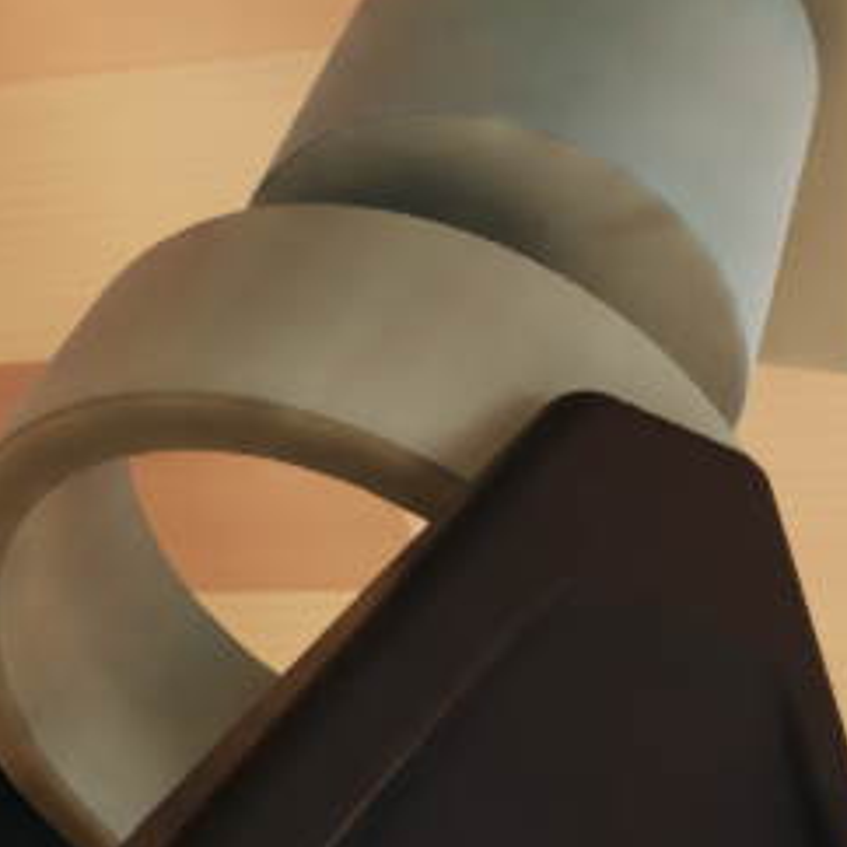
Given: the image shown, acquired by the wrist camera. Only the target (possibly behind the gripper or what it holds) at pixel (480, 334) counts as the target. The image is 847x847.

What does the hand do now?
Swing the grasped object's tail end 4.6° right, pivoting on its leading end. Shift the grasped object 6 mm towards the camera. Then push it straight on.
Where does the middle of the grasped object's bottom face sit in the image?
(411, 518)
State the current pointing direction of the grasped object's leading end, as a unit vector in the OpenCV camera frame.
[0.39, -0.48, 0.79]
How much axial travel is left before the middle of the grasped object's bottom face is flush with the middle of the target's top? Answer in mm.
9 mm
